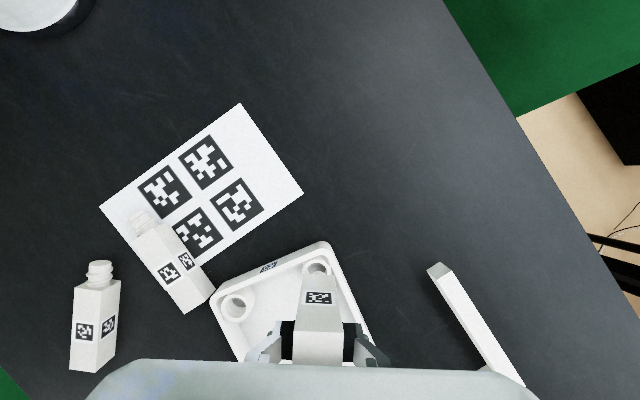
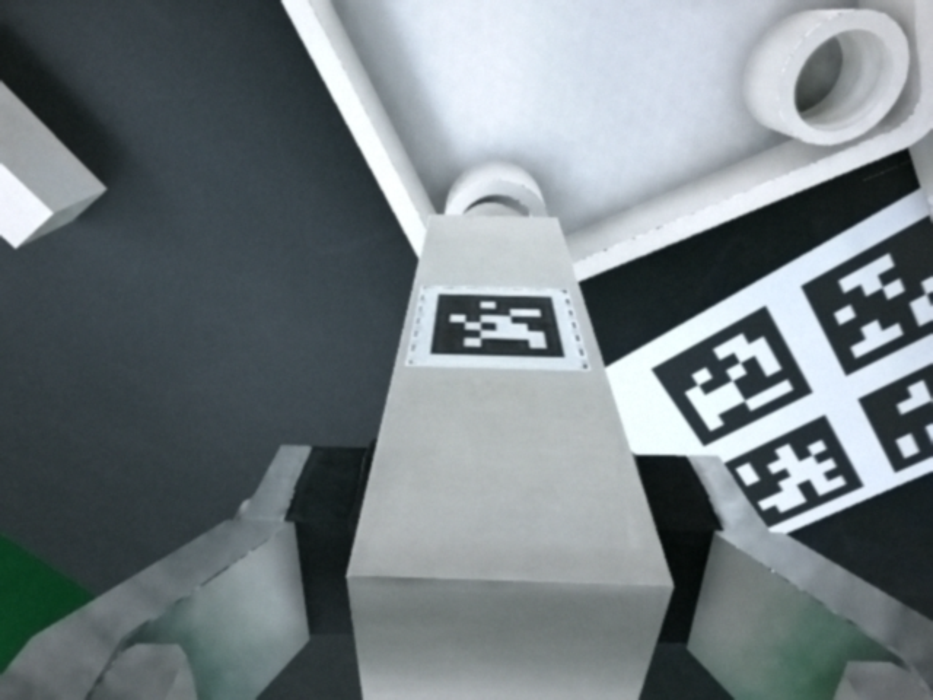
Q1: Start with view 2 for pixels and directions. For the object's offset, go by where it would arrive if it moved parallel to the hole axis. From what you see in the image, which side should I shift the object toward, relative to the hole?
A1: The right
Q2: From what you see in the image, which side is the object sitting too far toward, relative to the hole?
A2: The left
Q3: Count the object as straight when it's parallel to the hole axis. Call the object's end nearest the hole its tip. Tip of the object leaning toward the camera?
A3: Yes
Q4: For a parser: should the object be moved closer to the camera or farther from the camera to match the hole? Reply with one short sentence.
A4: It should be moved farther from the camera.
